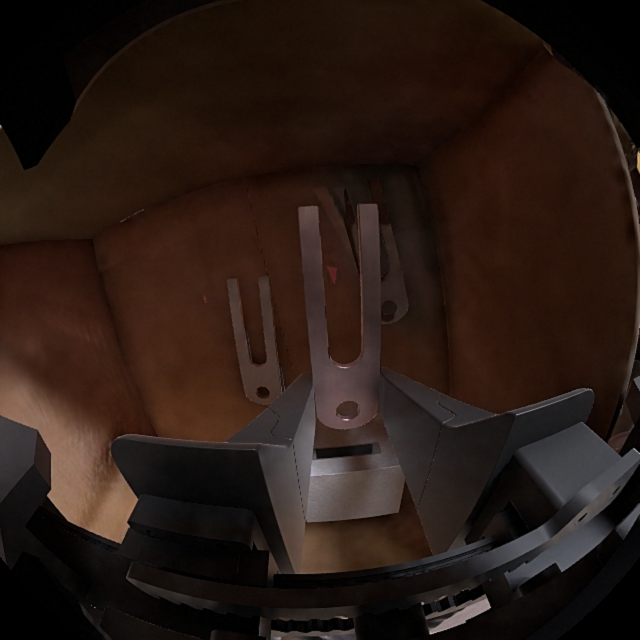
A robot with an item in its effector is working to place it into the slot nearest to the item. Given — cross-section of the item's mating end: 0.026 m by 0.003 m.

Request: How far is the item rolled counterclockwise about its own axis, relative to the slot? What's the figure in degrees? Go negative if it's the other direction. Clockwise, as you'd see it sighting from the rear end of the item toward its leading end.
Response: 1
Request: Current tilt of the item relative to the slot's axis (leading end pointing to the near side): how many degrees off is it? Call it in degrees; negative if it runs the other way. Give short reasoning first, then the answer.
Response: If it were straight, the item would be seen about 51° from end-on
It's seen about 50° from end-on
Its rear end leans 51 - 50 = 1° to the near side, so its leading end points to the far side
So: -1
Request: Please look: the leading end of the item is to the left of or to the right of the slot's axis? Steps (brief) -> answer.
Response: Leading end at (347, 427), slot at (344, 451)
Gap along the axis ≈ 27.5 mm
Pushed straight in, it lands at (349, 469)
Its miss has a component of 3.8 px right
Scale that way ≈ 2.01 px/mm
Offset = 3.8 / 2.01 = 1.9 mm
So: Right
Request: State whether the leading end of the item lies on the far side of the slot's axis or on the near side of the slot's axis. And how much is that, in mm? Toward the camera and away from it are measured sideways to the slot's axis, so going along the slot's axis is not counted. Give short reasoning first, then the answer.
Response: Leading end at (347, 427), slot at (344, 451)
Gap along the axis ≈ 27.5 mm
Pushed straight in, it lands at (349, 469)
Its miss has a component of 18.5 px to the near side
Scale that way ≈ 1.38 px/mm
Offset = 18.5 / 1.38 = 13.4 mm
So: Near side, 13.4 mm
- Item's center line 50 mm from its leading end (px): (343, 313)
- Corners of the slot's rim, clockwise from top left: (314, 449), (372, 443), (375, 453), (315, 458)
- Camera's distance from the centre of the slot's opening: 14.7 cm
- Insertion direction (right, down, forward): [0.08, 0.96, 0.28]
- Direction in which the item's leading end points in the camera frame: [0.07, 0.95, 0.29]
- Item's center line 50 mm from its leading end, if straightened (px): (342, 312)
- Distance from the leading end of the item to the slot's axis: 13.5 mm
